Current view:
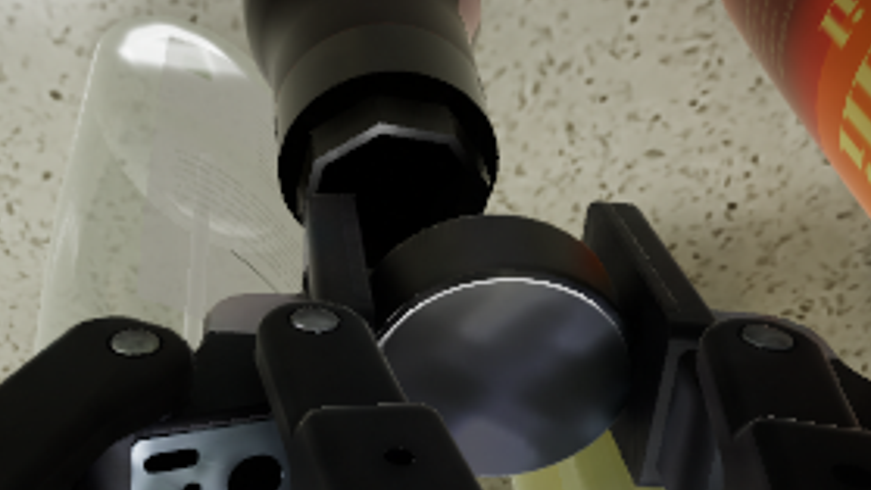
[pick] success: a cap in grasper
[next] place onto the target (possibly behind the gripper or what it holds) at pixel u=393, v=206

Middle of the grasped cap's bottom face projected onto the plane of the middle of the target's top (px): (459, 222)
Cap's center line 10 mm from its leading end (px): (494, 368)
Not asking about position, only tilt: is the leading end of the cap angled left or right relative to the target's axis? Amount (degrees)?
0°
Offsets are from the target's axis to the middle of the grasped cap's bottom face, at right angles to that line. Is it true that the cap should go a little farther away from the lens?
No
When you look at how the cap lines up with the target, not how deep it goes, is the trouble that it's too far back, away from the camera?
Yes
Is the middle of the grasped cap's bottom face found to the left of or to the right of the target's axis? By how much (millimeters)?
Right, 8 mm
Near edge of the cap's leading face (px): (462, 212)
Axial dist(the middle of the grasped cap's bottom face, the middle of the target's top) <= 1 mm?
No
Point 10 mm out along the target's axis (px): (400, 246)
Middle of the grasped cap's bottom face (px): (482, 317)
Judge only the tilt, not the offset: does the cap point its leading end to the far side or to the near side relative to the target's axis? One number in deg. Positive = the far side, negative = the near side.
2
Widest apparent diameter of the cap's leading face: 261 px
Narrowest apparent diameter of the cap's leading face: 202 px
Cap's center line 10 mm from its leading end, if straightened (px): (495, 370)
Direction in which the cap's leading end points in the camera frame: [0.06, -0.53, 0.85]
